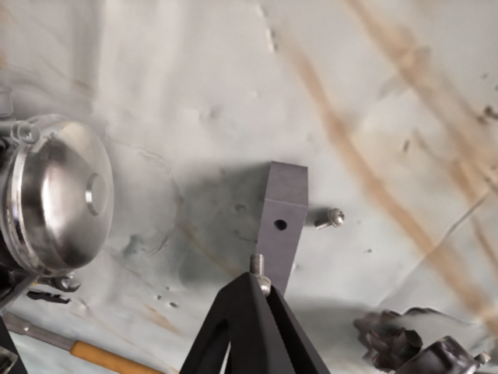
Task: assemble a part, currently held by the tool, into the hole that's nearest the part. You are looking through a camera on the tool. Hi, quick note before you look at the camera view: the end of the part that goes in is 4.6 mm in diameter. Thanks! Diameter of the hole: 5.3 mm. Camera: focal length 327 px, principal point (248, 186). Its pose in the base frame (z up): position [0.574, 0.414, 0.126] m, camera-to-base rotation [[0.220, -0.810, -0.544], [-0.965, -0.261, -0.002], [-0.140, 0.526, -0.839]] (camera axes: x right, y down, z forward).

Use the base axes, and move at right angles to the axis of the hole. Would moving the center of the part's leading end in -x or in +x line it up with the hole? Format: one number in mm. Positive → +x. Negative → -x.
-0.3

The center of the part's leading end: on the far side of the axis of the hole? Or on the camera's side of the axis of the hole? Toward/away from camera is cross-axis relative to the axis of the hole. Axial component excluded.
Camera's side

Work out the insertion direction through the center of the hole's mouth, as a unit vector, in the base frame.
[0.00, 0.00, -1.00]

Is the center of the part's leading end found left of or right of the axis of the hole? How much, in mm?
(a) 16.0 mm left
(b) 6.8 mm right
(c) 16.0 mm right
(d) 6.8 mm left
d

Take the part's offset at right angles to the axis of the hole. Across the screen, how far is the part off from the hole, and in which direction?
6.8 mm to the left

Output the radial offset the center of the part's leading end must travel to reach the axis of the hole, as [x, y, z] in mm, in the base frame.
[-0.3, -6.9, 0.0]

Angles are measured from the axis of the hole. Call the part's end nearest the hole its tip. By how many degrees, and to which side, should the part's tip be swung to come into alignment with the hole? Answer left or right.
6 degrees, right

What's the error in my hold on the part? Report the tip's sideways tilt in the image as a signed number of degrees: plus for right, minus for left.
-6°

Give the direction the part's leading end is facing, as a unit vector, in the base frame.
[0.10, 0.13, -0.99]

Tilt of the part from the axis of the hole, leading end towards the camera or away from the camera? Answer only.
Towards

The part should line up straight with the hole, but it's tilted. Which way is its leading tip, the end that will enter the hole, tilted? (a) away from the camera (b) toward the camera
b

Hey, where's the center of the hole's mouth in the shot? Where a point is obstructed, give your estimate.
(280, 225)

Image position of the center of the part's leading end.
(257, 257)

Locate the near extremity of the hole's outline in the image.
(281, 219)

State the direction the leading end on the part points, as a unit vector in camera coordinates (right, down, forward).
[0.04, -0.63, 0.77]

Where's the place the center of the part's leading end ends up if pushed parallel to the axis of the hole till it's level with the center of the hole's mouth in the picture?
(263, 220)
